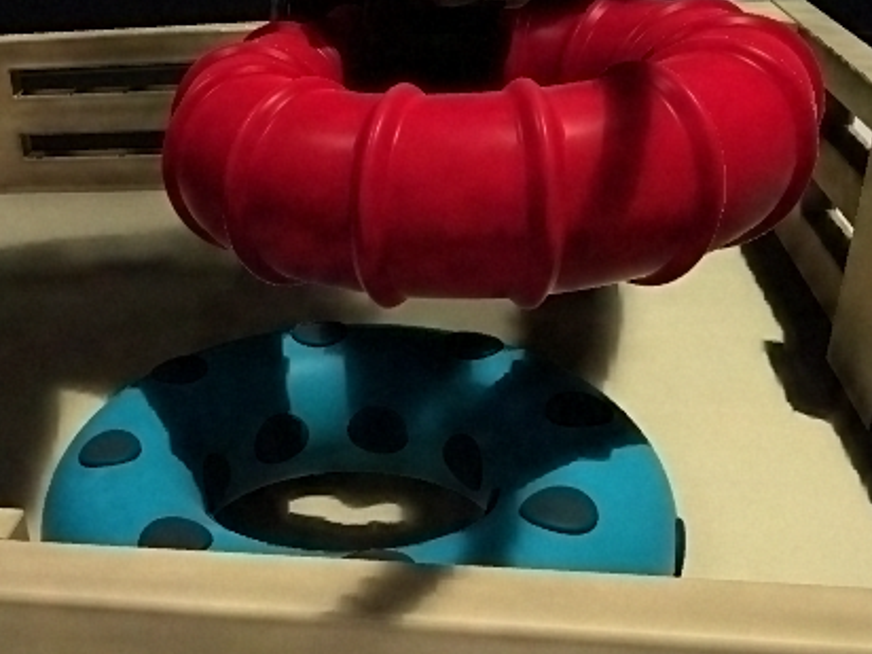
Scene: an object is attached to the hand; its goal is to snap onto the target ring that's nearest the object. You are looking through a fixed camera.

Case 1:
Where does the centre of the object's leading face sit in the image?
(470, 215)
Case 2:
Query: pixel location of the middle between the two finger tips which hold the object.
(352, 138)
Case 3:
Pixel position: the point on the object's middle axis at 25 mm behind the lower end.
(473, 54)
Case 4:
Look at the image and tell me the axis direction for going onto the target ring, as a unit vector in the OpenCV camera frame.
[0.09, 0.86, 0.50]
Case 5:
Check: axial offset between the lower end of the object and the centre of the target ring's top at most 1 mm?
No
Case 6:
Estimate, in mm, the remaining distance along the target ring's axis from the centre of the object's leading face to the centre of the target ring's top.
22.3 mm
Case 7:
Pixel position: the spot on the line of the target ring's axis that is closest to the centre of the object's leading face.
(339, 287)
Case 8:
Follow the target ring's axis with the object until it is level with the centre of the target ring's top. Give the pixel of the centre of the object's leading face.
(466, 340)
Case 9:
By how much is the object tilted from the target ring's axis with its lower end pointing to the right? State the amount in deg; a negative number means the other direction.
1
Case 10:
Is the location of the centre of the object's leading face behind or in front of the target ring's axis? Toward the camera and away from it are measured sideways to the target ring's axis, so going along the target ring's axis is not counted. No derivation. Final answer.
Behind
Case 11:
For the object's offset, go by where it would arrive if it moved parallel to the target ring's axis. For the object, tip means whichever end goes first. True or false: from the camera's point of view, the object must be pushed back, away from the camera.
False
